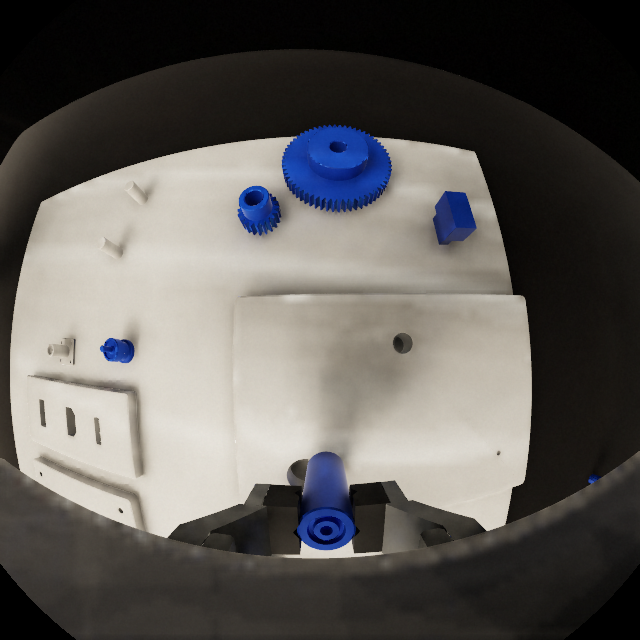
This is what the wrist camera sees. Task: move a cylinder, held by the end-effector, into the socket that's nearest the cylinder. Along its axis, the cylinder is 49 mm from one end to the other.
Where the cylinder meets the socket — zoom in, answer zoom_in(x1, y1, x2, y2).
zoom_in(260, 430, 400, 570)
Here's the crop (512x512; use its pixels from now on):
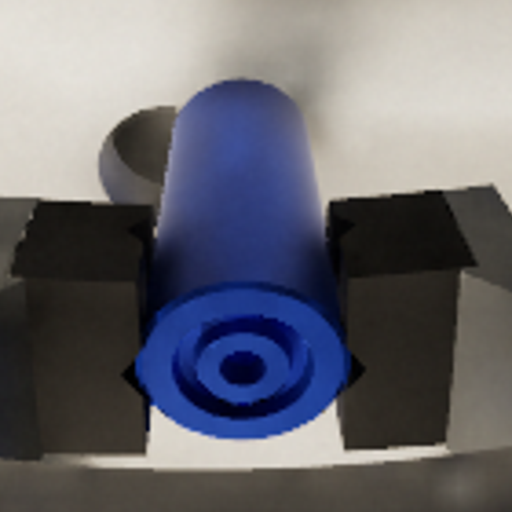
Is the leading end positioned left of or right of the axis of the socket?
Right
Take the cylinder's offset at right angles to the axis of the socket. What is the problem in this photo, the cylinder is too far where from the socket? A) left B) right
B
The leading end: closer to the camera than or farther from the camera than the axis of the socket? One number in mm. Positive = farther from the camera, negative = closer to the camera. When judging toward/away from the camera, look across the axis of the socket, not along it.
-5
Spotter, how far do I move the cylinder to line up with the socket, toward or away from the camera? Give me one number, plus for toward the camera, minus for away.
-5 mm
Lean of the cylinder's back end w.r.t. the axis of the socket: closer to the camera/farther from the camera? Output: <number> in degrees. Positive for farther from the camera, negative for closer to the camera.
1
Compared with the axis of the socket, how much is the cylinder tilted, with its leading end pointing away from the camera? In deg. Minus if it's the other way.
-1
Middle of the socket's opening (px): x=168, y=169
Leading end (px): x=240, y=138
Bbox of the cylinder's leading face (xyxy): [173, 77, 308, 196]
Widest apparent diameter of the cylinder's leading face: 135 px
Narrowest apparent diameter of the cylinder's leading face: 119 px
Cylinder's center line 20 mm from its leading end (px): x=241, y=209
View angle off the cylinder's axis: 22°
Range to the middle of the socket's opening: 12.8 cm
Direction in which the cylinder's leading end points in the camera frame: [0.02, 0.14, 0.99]
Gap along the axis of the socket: 0 mm
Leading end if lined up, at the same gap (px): x=168, y=170
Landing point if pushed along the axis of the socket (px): x=240, y=137
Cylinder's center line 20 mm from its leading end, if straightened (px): x=243, y=206
